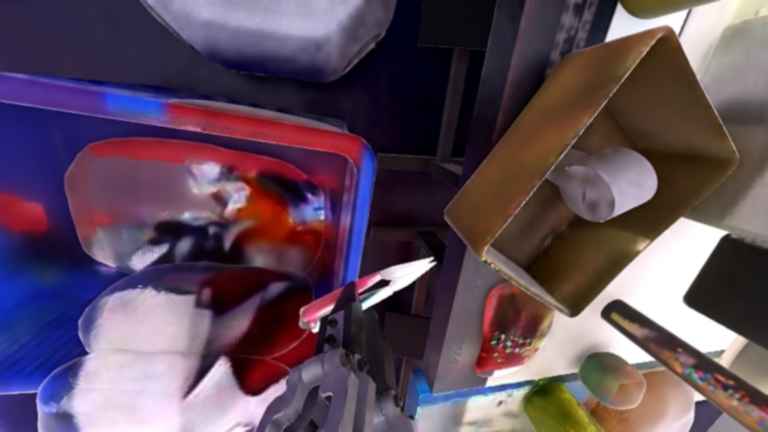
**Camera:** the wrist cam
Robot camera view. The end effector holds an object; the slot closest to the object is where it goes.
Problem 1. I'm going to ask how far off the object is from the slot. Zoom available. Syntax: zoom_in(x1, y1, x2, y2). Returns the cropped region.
zoom_in(340, 120, 620, 400)
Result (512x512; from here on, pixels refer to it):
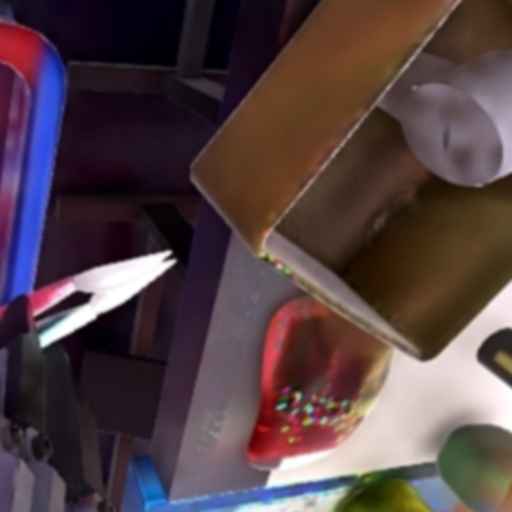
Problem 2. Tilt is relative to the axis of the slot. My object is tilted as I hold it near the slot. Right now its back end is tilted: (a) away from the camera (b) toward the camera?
a
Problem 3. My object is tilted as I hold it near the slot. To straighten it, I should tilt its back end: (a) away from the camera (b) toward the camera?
b
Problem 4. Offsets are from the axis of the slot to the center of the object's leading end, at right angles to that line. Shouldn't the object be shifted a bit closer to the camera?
Yes
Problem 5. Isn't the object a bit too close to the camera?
No
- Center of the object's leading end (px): (173, 255)
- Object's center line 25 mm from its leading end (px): (111, 286)
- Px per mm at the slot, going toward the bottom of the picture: 3.0
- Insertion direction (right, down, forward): [0.91, -0.42, 0.02]
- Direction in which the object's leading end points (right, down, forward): [0.87, -0.46, -0.15]
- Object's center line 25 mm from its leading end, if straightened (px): (109, 286)
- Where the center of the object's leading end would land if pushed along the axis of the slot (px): (437, 131)
